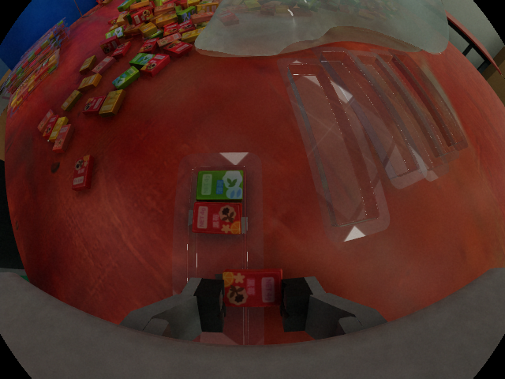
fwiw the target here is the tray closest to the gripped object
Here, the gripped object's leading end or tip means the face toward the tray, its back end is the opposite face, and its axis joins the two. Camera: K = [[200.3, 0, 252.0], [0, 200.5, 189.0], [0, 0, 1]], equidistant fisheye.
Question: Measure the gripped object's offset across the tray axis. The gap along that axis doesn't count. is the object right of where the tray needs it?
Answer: yes

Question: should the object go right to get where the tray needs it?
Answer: no

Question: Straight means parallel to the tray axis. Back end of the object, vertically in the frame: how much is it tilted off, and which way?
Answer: 7°, down

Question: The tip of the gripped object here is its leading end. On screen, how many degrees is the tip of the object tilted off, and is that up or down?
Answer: 7°, up

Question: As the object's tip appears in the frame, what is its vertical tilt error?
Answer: Tip tilted up

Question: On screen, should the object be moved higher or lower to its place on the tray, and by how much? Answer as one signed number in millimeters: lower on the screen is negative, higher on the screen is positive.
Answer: -1.3 mm

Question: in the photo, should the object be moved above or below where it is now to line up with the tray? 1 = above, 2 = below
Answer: 2

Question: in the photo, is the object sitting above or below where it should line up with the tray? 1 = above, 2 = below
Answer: 1
